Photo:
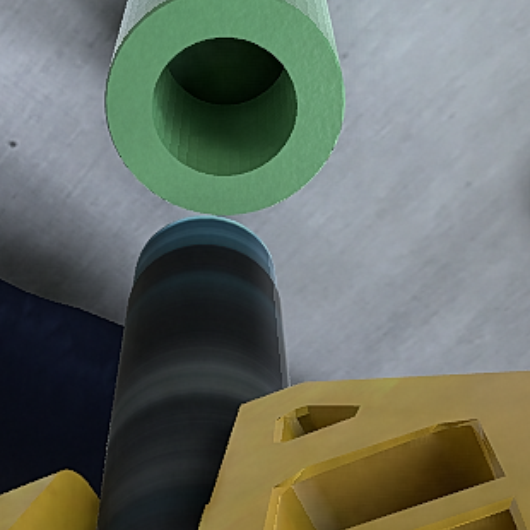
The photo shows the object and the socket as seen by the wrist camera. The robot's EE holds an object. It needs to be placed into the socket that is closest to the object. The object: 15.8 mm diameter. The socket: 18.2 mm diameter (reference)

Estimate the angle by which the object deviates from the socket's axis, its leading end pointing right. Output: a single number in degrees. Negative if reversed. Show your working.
Leading end at [205, 278]
30 mm back along its center line: [201, 458]
If it were straight, that would be at [196, 459]
The difference has a component of 5.6 px right
At about 12.0 px/mm, that's 5.6 / 12.0 = 0.5 mm
Its rear end leans asin(0.5 / 30) = 1° that way, so its leading end points left
Final answer: -1

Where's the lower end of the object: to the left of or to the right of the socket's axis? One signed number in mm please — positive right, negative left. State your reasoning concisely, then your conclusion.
Leading end at [205, 278], socket at [224, 109]
Gap along the axis ≈ 31.1 mm
Pushed straight in, it lands at [211, 155]
Its miss has a component of 11.3 px left
Scale that way ≈ 7.91 px/mm
Offset = 11.3 / 7.91 = 1.4 mm
Final answer: -1.4

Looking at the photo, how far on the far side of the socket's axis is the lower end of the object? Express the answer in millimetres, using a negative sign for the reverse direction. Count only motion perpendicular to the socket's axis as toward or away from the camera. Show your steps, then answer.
Leading end at [205, 278], socket at [224, 109]
Gap along the axis ≈ 31.1 mm
Pushed straight in, it lands at [211, 155]
Its miss has a component of 46.8 px to the far side
Scale that way ≈ 7.44 px/mm
Offset = 46.8 / 7.44 = 6.3 mm
Final answer: +6.3
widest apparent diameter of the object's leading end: 141 px
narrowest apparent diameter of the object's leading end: 122 px
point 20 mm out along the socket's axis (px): [222, 178]
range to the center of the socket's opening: 14.4 cm
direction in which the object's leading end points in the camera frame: [0.02, -0.57, 0.82]
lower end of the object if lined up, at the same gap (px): [220, 225]
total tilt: 1°
